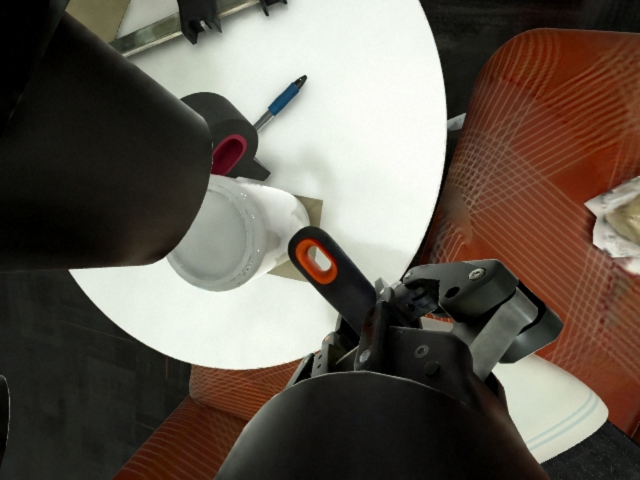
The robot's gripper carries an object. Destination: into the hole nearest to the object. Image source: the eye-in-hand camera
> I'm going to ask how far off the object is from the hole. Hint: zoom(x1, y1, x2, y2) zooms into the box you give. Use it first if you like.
zoom(190, 140, 480, 430)
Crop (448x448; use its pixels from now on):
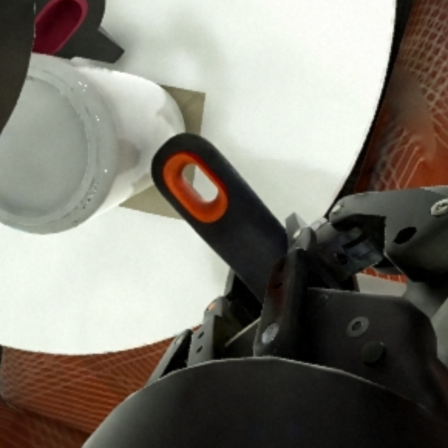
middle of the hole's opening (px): [53, 29]
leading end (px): [163, 144]
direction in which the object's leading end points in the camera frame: [-0.70, -0.71, 0.04]
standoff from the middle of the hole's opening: 87.2 mm
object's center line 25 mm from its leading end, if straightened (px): [195, 179]
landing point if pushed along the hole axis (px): [53, 27]
